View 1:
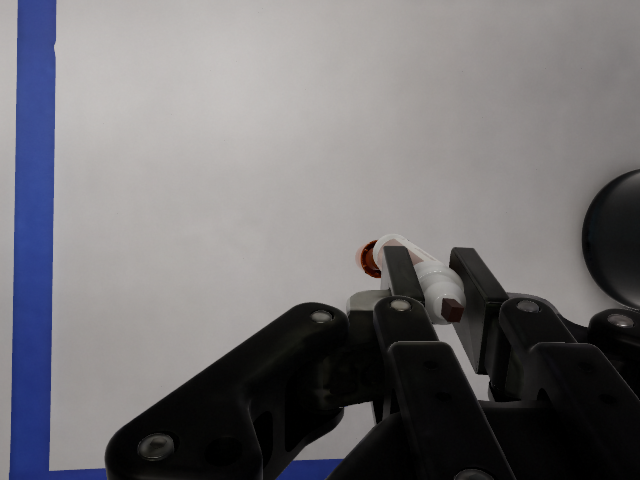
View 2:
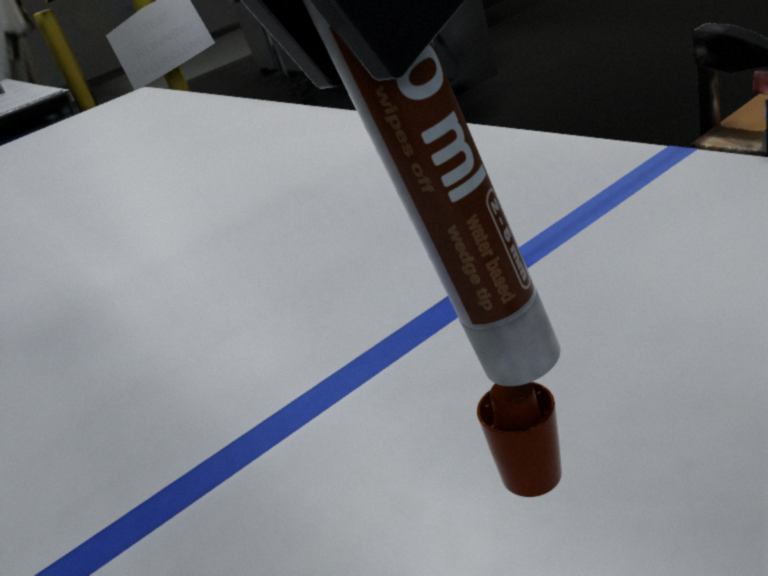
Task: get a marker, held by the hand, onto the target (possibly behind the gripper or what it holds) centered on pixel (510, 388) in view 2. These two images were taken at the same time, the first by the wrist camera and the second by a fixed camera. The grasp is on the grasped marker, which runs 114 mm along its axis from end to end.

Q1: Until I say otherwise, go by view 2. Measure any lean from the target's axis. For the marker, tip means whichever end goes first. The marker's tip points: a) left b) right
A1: b
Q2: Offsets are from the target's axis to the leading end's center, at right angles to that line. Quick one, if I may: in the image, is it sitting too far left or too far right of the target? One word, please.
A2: right
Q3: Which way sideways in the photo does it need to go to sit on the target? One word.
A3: left
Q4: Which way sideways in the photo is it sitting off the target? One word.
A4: right
